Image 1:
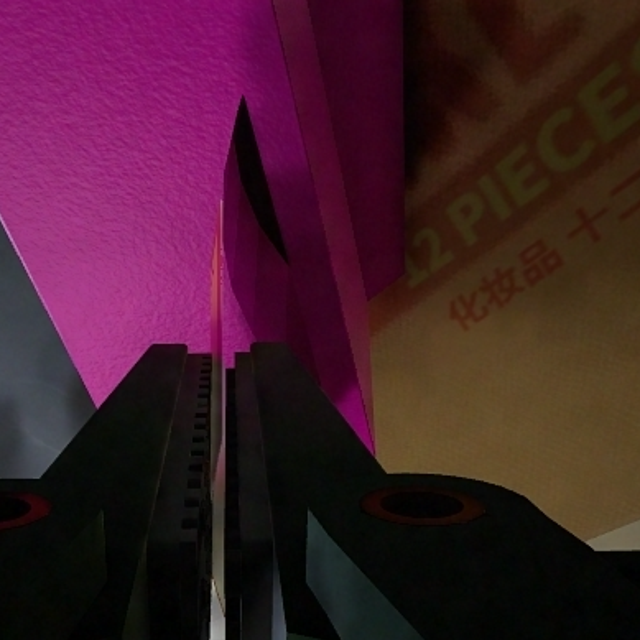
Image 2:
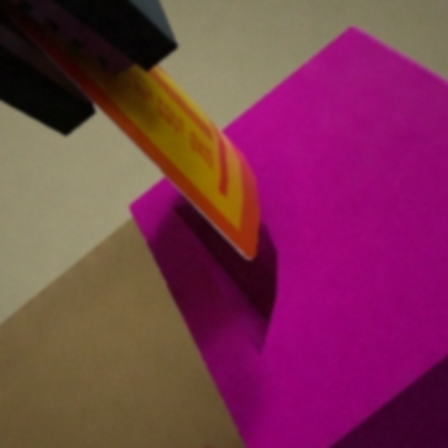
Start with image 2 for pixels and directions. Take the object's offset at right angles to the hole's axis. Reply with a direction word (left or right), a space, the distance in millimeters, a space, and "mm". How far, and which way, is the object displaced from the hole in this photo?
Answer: right 5 mm
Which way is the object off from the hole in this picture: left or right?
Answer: right
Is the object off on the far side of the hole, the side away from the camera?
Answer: Yes
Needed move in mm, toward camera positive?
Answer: 9 mm
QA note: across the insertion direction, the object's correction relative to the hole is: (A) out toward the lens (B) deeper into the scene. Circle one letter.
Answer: A
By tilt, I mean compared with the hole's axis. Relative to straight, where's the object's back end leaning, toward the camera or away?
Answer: It's leaning toward the camera.
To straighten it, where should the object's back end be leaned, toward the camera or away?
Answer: It should be leaned away from the camera.
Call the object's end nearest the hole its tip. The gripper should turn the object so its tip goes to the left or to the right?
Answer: So the tip goes to the left.
